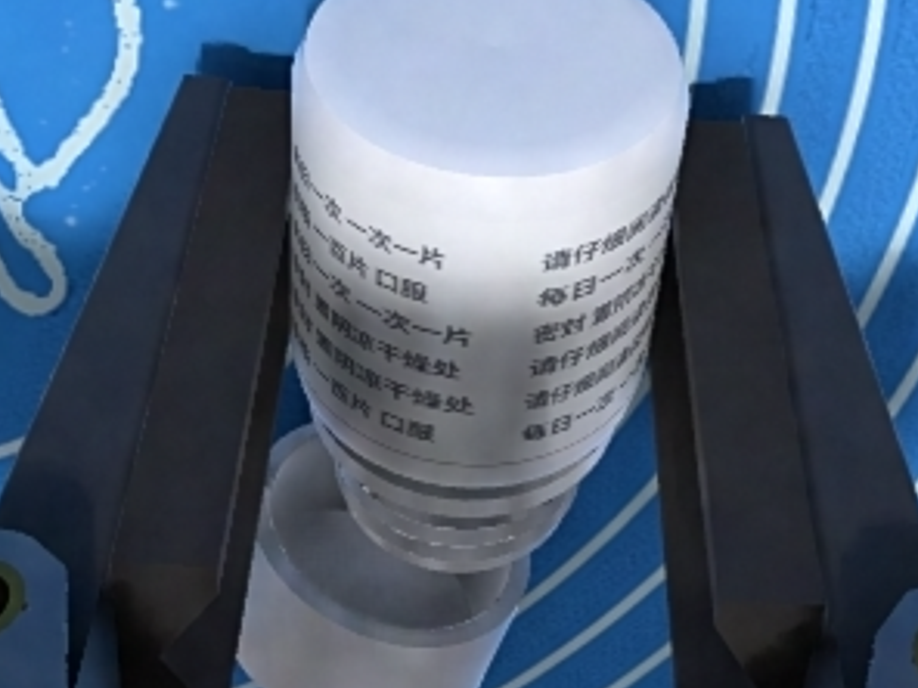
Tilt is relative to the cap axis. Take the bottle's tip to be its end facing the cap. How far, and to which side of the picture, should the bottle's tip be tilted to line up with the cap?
12.2° to the left
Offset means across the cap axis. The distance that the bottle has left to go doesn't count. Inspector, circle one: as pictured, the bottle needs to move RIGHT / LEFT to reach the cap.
Left
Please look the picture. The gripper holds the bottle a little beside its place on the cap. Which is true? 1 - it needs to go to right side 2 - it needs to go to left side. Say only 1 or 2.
2
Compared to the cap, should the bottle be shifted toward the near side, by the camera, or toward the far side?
Toward the near side, 3 mm.
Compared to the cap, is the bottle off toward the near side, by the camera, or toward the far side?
Toward the far side, 3 mm.
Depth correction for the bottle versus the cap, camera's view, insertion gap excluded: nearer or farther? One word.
nearer
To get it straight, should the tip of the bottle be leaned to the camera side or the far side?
Lean it 12.7° to the camera side.
